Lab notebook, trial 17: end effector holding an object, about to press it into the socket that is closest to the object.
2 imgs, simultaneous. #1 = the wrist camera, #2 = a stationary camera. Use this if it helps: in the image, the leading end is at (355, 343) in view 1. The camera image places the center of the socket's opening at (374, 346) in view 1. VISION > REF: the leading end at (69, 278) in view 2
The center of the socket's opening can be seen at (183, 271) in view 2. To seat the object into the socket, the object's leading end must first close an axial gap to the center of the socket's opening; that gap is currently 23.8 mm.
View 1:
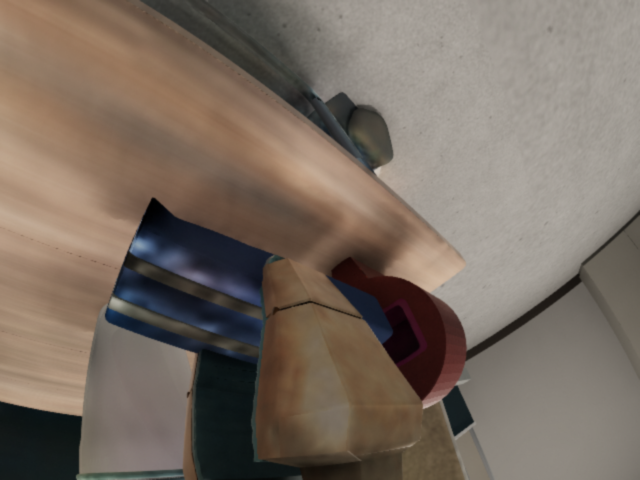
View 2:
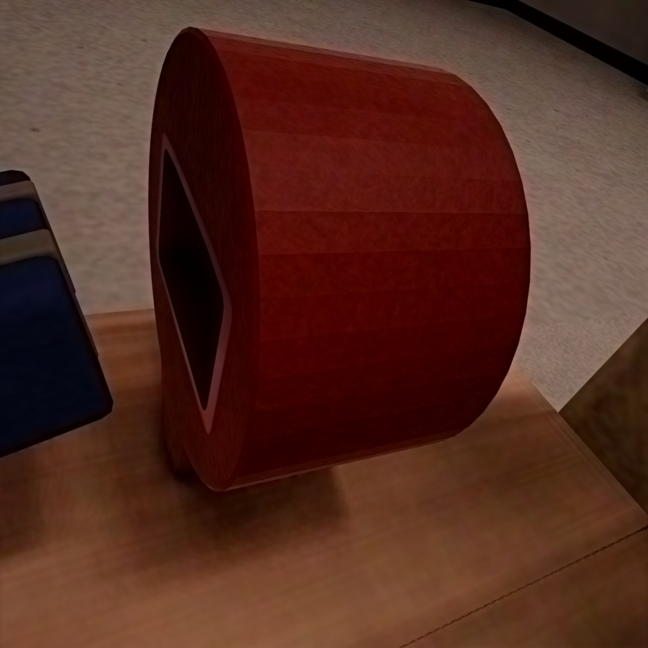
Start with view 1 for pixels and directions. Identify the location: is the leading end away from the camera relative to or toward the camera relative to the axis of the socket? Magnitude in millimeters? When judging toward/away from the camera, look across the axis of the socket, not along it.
0 mm
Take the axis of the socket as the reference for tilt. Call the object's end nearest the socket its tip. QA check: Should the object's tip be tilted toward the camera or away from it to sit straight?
The tip should be tilted 14° away from the camera.
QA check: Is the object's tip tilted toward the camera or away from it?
The tip is tilted 14° toward the camera.
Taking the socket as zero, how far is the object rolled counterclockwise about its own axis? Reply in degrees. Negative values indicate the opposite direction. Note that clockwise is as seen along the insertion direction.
9
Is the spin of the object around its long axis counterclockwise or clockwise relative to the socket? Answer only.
Counterclockwise
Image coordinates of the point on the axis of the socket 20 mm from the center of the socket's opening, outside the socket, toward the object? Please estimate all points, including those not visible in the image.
(359, 344)
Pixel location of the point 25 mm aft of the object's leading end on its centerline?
(325, 334)
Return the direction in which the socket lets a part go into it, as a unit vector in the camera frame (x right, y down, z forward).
[0.62, 0.33, 0.71]
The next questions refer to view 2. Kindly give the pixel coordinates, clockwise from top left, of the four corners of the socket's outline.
(164, 139), (226, 296), (205, 418), (157, 255)
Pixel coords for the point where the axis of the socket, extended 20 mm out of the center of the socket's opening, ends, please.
(89, 274)
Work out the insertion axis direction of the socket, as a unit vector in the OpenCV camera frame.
[0.89, -0.08, 0.44]
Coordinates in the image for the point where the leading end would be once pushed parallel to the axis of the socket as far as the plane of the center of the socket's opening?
(183, 273)
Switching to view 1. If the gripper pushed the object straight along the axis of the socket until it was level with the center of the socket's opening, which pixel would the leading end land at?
(374, 346)
